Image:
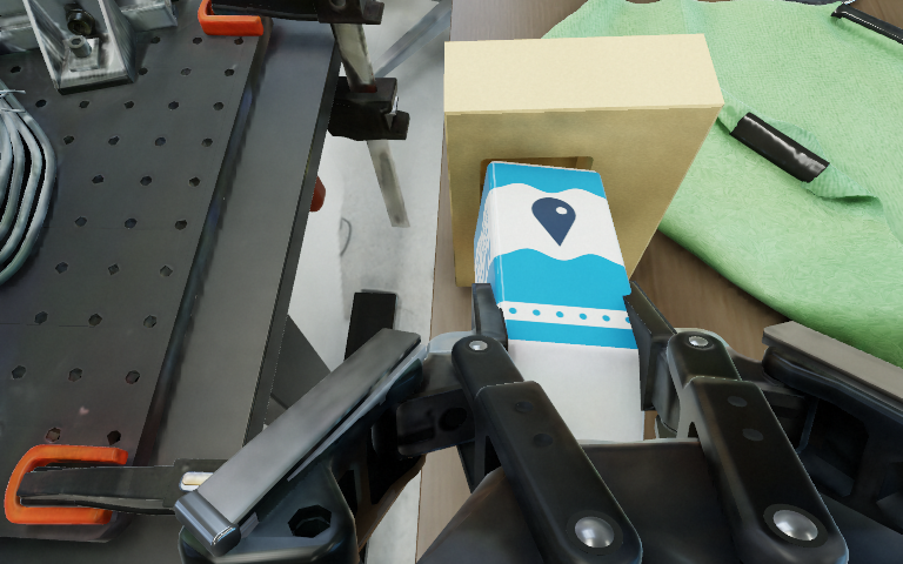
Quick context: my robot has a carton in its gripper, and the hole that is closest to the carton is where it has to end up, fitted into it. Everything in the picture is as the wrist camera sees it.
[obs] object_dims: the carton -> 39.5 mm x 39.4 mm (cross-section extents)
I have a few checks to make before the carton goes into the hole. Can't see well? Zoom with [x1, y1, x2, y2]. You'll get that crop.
[280, 0, 820, 540]
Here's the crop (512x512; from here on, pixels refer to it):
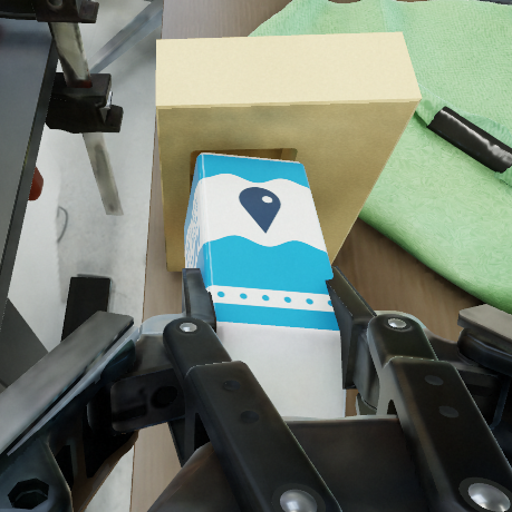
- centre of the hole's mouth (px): (239, 181)
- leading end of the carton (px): (239, 195)
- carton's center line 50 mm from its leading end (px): (253, 296)
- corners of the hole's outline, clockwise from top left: (190, 150), (299, 147), (281, 208), (189, 210)
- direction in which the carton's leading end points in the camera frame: [0.01, -0.75, 0.67]
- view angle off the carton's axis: 41°
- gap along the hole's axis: 9.8 mm
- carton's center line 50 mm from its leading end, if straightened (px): (249, 315)
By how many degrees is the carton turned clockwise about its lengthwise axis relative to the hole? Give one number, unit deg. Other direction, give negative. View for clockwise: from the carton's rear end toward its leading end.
8
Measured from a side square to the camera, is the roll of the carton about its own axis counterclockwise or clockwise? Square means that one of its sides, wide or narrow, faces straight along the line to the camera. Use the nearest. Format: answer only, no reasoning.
clockwise
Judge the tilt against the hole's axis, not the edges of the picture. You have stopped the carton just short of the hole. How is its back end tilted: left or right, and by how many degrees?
Right, 2°
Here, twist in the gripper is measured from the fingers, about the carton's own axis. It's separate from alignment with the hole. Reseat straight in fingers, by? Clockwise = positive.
-7°
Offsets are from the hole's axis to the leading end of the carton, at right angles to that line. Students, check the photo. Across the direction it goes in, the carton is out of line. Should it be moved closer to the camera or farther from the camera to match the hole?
Farther
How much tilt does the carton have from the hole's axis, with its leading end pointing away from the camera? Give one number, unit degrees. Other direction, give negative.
15
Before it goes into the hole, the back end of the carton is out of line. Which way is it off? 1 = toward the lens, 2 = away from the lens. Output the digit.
1
